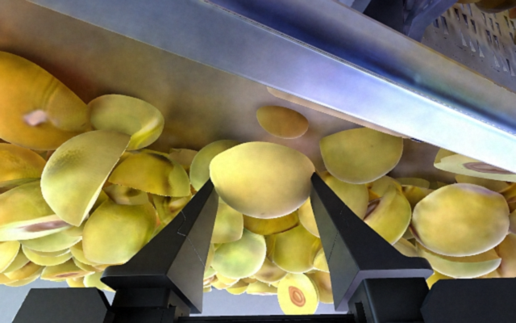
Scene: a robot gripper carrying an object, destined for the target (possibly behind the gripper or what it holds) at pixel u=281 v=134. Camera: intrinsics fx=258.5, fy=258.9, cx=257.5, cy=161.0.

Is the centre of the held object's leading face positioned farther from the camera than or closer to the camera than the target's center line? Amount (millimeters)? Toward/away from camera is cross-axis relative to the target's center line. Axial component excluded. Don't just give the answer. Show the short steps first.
Leading end at [263, 172], target at [281, 134]
Gap along the axis ≈ 30.2 mm
Pushed straight on, it lands at [266, 131]
Its miss has a component of 2.0 px closer to the camera
Scale that way ≈ 0.69 px/mm
Offset = 2.0 / 0.69 = 2.9 mm
Answer: Closer, 2.9 mm
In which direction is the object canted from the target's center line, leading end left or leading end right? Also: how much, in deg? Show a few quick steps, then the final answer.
Leading end at [263, 172]
20 mm back along its center line: [264, 200]
If it were straight, that would be at [260, 202]
The difference has a component of 4.2 px right
At about 1.62 px/mm, that's 4.2 / 1.62 = 2.6 mm
Its rear end leans asin(2.6 / 20) = 7° that way, so its leading end points left
Answer: Left, 7°
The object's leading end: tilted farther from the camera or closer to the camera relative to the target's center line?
Farther
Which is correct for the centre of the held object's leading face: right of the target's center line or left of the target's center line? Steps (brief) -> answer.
Leading end at [263, 172], target at [281, 134]
Gap along the axis ≈ 30.2 mm
Pushed straight on, it lands at [266, 131]
Its miss has a component of 14.8 px left
Scale that way ≈ 1.43 px/mm
Offset = 14.8 / 1.43 = 10.3 mm
Answer: Left
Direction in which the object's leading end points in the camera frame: [-0.04, -0.82, 0.57]
